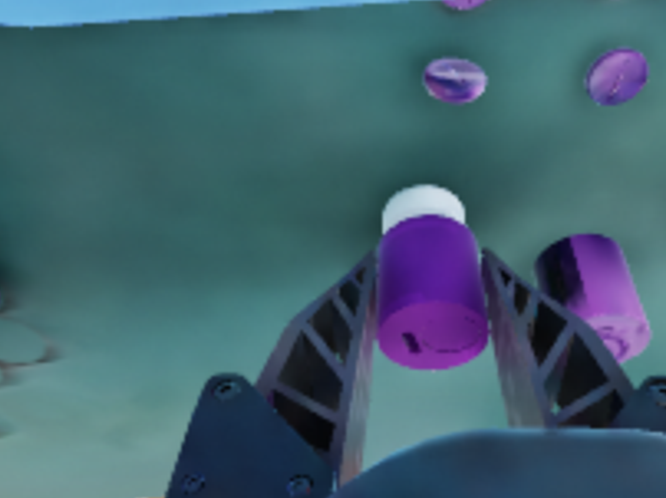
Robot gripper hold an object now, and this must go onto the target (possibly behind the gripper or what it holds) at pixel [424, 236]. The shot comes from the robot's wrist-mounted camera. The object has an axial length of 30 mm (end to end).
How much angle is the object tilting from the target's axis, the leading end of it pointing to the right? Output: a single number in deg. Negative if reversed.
0
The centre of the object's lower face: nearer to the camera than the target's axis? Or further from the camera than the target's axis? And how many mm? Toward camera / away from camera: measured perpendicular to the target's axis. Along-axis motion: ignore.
2.5 mm further
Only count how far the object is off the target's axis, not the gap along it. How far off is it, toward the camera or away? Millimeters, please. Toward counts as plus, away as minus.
-2.5 mm
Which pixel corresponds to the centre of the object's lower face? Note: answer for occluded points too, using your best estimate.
(427, 251)
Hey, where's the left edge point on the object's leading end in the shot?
(377, 255)
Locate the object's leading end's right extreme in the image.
(477, 247)
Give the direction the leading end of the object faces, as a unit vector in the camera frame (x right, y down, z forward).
[-0.01, -0.74, 0.67]
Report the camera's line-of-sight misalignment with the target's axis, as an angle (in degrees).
45
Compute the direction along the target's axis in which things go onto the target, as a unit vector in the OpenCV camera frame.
[-0.01, -0.77, 0.64]
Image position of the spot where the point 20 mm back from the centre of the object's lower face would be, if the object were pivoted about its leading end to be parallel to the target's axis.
(431, 309)
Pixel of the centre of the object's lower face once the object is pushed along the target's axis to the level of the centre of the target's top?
(426, 242)
